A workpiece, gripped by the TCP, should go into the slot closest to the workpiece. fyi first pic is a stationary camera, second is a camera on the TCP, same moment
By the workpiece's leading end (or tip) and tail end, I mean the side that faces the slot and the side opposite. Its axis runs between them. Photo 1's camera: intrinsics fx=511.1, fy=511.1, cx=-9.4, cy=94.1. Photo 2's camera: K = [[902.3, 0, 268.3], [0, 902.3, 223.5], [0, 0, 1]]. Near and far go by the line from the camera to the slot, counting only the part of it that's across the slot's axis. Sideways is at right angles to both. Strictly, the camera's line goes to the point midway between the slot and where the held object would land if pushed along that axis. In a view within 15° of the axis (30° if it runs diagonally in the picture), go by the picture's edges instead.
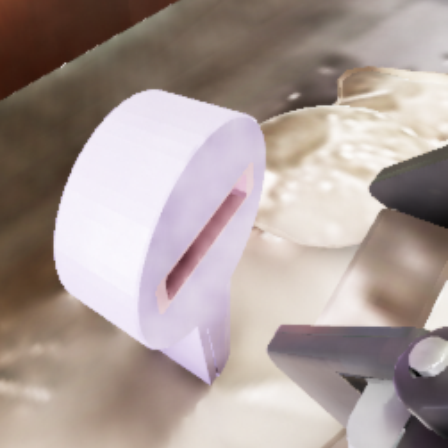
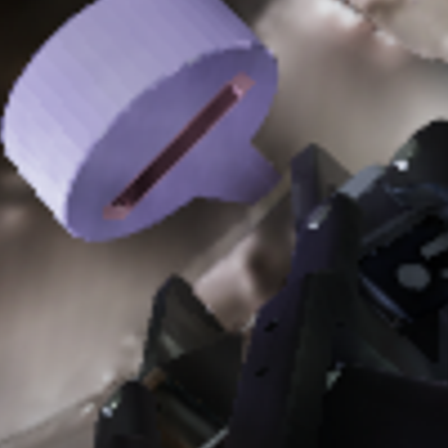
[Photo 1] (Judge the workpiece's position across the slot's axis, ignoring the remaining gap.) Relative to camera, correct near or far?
Far
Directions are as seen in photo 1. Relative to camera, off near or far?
Near
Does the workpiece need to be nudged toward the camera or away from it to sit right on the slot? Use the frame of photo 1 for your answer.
Away from it
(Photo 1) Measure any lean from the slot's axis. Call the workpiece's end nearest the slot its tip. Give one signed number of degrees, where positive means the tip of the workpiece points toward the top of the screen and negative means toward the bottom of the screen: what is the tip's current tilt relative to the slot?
2
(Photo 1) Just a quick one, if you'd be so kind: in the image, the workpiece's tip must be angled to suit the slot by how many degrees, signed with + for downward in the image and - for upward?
+2°
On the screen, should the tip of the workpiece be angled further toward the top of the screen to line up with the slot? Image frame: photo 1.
No
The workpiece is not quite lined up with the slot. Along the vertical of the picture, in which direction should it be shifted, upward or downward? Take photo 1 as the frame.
Downward
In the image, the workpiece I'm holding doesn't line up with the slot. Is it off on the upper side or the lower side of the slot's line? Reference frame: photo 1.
upper
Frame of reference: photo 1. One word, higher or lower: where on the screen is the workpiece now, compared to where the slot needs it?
higher
